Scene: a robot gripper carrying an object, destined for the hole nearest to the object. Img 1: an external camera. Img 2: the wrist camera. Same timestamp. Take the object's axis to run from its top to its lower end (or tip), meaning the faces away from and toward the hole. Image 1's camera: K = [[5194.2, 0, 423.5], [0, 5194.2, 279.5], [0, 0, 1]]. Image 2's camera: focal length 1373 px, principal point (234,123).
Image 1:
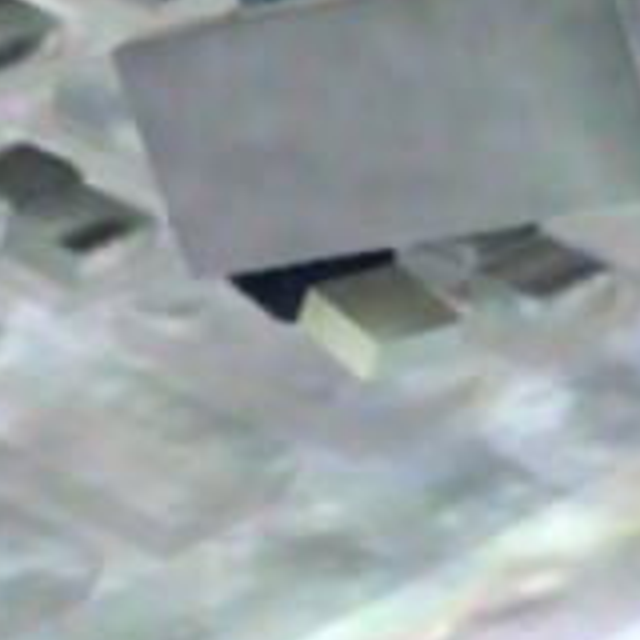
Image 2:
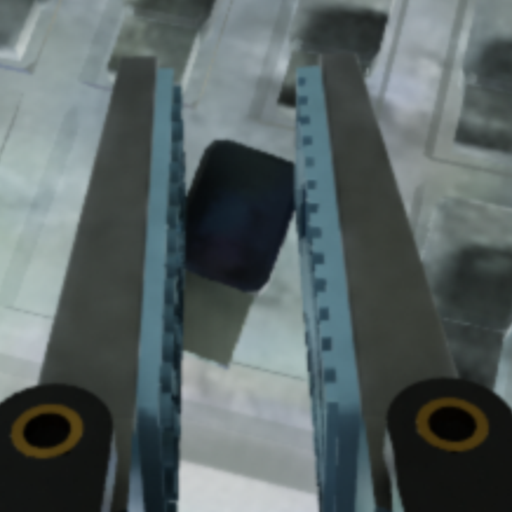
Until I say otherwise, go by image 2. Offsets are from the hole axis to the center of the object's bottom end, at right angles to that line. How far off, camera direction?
3.2 mm too close to the camera.
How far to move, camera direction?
3.2 mm away from the camera.
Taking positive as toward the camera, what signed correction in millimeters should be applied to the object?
-3.2 mm
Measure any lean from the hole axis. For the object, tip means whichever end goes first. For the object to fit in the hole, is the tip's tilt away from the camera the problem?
Yes
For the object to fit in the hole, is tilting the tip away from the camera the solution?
No
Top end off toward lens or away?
toward
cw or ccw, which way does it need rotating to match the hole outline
ccw
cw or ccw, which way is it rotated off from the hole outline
cw
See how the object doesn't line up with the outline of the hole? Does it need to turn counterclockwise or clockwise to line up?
counterclockwise
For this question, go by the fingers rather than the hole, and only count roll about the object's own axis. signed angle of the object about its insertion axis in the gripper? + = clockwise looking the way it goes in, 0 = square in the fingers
+21°
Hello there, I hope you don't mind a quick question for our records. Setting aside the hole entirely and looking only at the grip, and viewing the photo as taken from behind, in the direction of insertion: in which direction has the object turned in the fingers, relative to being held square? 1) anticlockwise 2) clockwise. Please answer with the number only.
2
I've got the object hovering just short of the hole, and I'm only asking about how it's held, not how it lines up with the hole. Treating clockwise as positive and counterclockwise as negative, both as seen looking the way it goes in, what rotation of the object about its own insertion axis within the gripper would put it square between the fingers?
-21°
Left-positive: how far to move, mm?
-7.2 mm
